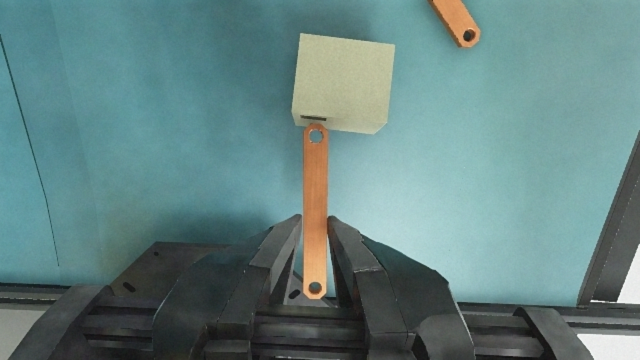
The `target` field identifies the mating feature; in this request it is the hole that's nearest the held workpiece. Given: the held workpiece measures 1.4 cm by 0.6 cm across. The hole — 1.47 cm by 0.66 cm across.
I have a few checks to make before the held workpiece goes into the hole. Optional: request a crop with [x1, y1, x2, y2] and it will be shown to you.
[240, 100, 380, 240]
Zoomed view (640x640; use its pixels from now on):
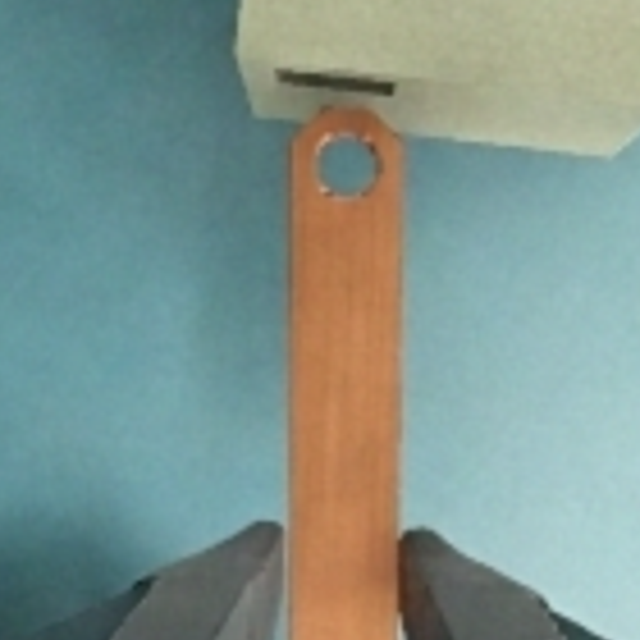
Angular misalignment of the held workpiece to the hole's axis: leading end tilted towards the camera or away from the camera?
Towards
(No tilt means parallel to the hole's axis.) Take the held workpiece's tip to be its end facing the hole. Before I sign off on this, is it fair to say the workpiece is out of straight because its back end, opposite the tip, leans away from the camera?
Yes
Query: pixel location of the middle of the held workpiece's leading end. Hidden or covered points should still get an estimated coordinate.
(346, 109)
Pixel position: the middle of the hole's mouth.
(335, 82)
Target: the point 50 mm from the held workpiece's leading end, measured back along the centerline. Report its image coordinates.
(344, 504)
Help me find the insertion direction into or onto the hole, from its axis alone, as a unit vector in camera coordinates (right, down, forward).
[0.11, -0.99, 0.03]
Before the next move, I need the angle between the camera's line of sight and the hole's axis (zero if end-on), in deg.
76°
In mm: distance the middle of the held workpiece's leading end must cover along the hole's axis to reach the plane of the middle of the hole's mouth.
2.4 mm
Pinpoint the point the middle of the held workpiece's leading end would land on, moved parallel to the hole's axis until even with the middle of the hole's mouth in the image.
(348, 90)
